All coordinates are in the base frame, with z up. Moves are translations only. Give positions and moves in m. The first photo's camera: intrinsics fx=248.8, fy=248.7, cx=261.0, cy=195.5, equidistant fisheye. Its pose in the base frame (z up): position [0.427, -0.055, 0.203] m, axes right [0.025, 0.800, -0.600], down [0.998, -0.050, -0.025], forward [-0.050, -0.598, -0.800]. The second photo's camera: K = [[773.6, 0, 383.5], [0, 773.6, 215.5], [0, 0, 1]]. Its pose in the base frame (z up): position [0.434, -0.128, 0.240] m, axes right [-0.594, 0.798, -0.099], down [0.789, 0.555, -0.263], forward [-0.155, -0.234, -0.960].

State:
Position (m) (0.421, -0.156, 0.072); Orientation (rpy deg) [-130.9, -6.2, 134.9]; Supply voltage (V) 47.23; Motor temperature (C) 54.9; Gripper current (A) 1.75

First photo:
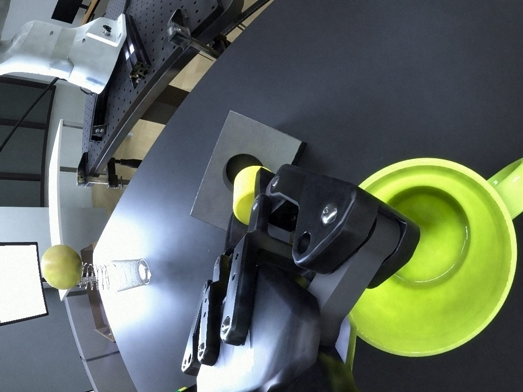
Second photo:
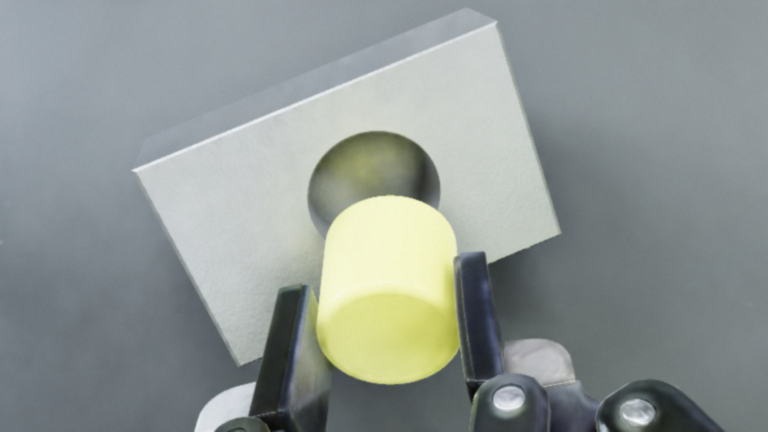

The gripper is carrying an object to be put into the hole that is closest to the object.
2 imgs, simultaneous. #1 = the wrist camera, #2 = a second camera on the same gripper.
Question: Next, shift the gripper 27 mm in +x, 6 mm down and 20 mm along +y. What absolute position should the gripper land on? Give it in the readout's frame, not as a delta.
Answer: (0.448, -0.136, 0.066)
